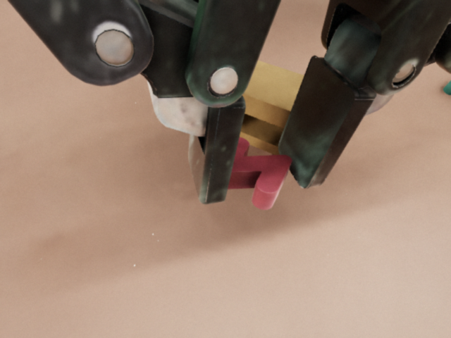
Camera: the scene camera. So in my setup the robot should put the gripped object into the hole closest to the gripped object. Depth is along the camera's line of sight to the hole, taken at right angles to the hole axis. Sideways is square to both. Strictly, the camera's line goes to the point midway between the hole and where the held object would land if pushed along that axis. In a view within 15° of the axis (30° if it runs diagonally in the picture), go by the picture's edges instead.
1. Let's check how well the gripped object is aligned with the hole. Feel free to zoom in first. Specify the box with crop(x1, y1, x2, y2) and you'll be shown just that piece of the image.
crop(220, 90, 370, 240)
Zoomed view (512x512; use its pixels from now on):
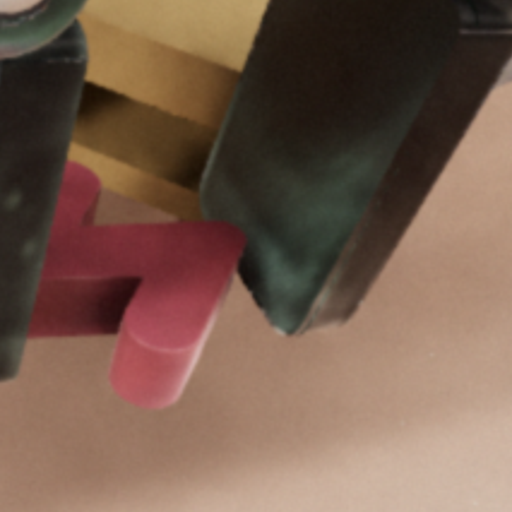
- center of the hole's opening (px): x=142, y=137
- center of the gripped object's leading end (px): x=141, y=217
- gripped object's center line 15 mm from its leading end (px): x=91, y=296
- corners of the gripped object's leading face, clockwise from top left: x=54, y=152, x=248, y=224, x=227, y=281, x=44, y=211
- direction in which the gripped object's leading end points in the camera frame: [0.42, -0.57, 0.70]
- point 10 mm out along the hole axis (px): x=109, y=181
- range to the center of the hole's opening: 11.3 cm
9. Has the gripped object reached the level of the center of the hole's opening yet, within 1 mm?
no
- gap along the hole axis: 11.0 mm
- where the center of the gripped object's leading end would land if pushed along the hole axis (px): x=174, y=166
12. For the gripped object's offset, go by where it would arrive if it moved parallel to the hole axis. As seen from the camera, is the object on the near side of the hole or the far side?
far
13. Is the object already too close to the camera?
No
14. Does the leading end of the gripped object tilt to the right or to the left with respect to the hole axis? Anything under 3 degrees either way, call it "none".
none
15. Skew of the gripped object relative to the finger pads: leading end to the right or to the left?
right
